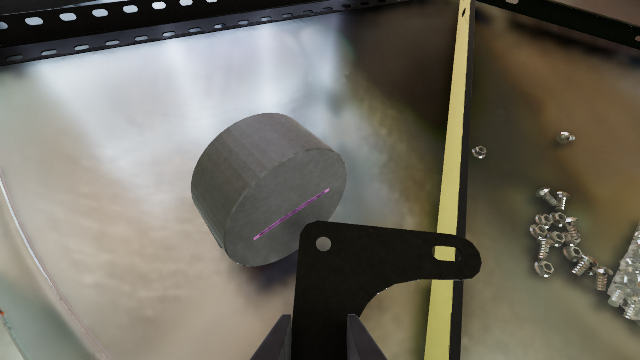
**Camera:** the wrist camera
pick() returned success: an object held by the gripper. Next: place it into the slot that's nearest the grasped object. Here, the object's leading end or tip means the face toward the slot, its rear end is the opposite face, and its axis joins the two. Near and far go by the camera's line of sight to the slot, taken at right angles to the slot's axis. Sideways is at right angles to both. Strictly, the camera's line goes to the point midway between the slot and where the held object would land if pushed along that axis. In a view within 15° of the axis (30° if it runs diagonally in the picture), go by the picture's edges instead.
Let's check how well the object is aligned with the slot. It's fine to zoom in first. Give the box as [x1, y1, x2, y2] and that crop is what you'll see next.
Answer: [200, 90, 450, 340]
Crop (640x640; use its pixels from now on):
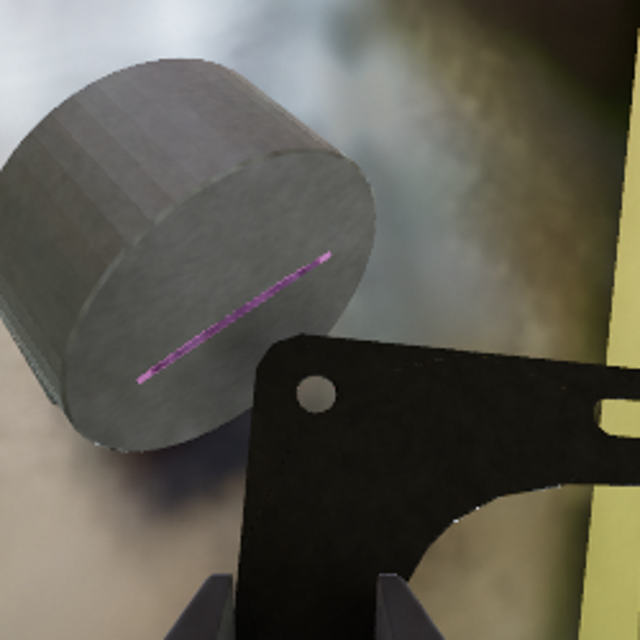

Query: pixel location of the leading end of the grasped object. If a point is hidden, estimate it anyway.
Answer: (272, 344)

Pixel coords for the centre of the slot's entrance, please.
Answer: (240, 312)

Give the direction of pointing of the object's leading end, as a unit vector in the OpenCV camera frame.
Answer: [-0.65, -0.64, 0.40]

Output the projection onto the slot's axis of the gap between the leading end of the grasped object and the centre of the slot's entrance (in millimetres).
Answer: 9.3

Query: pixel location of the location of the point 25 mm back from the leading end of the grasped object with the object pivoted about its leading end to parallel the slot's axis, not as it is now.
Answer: (372, 450)

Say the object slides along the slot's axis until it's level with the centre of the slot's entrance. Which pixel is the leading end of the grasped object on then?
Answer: (240, 310)

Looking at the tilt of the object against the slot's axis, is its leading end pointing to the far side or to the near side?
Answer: near side

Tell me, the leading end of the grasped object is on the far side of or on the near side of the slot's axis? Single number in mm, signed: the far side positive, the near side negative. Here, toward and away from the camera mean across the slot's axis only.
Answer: -0.5

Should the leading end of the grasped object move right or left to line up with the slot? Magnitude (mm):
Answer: 0.3 mm left
